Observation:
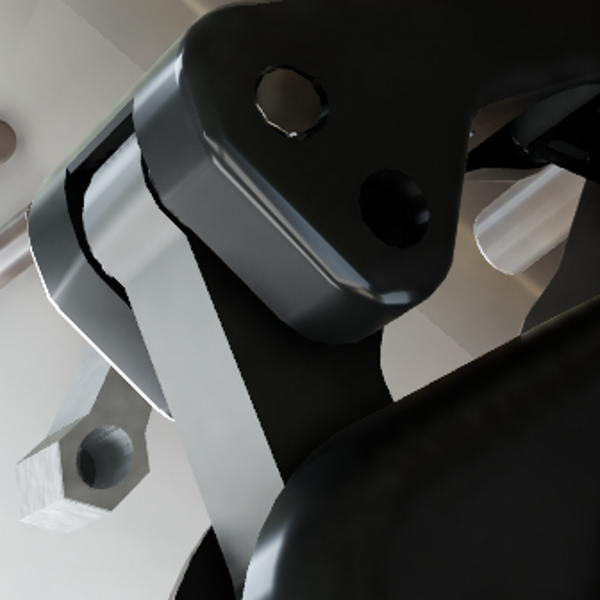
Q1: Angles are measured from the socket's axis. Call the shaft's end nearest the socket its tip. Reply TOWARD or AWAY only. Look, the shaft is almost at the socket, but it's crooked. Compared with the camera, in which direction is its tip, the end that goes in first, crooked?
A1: TOWARD
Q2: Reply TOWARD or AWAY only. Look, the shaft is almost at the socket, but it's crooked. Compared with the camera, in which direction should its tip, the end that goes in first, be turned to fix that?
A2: AWAY
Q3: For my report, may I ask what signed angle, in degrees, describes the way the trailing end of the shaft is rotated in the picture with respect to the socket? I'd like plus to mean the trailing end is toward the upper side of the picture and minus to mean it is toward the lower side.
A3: +9°
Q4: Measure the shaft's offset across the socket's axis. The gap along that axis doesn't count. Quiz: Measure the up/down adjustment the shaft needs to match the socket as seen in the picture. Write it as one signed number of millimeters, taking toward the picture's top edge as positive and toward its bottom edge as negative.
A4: -1.0 mm
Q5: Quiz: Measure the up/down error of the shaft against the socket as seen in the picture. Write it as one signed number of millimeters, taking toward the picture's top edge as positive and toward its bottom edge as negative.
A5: +1.0 mm
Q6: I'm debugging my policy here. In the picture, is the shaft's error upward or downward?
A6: Upward
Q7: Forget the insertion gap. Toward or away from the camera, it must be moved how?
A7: Toward the camera
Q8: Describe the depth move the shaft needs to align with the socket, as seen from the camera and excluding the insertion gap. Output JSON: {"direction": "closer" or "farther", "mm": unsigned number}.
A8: {"direction": "closer", "mm": 7.9}
